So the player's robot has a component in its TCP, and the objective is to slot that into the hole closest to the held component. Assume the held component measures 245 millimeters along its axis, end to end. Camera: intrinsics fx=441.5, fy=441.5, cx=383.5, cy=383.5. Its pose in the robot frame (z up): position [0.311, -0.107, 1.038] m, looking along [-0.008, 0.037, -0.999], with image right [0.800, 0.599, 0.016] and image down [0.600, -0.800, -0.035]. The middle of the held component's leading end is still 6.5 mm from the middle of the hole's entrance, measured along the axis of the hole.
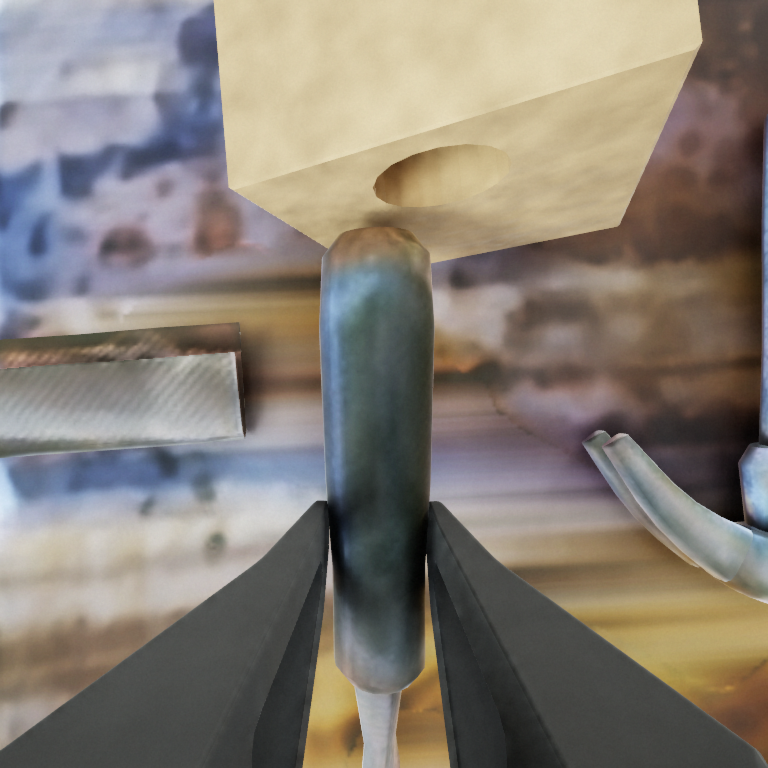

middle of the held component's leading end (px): (375, 236)
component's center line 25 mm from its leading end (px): (376, 340)
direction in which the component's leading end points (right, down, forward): [-0.01, -1.00, -0.06]
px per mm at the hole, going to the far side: 2.3
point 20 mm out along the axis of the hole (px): (449, 271)
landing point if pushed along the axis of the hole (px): (373, 210)
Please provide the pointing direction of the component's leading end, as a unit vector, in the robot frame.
[-0.60, 0.79, 0.09]
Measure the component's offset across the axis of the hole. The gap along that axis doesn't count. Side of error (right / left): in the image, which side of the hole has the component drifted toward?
Left
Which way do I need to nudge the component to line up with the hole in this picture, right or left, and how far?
Right, 16 mm
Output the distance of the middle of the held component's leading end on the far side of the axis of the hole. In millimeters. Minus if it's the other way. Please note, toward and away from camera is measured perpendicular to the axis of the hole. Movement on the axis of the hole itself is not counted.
11
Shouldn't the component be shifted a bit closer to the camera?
Yes
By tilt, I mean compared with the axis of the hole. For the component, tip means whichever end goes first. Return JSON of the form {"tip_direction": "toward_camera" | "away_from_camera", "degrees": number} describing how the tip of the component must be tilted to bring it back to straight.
{"tip_direction": "away_from_camera", "degrees": 4.7}
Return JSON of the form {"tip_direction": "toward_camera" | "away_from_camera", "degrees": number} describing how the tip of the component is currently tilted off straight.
{"tip_direction": "toward_camera", "degrees": 4.7}
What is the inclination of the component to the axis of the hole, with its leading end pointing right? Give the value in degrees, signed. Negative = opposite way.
5.2
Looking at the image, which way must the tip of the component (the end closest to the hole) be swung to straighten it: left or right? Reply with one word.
left
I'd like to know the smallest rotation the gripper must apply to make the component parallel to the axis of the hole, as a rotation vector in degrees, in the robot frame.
[-4, -4, 5]
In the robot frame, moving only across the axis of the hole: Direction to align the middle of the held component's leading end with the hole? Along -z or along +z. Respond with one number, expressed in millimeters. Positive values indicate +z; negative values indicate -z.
13
